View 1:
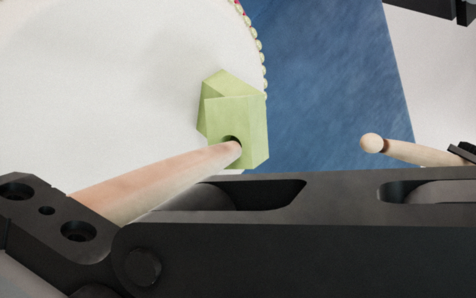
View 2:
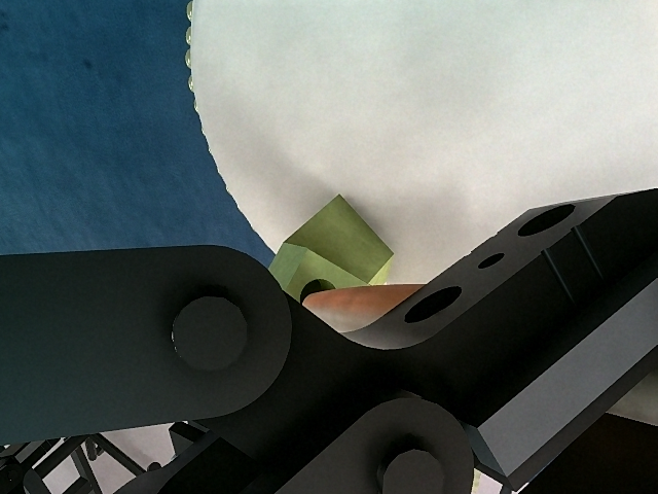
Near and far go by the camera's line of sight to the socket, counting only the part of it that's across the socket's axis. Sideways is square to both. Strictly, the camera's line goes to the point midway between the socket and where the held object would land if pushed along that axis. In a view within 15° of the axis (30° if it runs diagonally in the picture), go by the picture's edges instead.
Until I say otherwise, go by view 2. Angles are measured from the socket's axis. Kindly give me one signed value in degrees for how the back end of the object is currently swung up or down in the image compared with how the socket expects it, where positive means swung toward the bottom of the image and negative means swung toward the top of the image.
-6.4°
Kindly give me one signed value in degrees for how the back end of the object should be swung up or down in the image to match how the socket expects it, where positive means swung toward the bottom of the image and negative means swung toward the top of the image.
+6.4°
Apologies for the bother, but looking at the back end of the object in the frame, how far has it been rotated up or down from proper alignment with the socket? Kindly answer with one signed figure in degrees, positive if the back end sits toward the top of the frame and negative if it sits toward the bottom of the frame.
+6.4°
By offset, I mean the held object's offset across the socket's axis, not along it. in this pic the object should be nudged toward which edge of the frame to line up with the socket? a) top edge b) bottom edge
a
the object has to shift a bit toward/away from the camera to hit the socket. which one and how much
away, 0.8 mm
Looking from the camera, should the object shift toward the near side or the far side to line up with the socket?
Far side
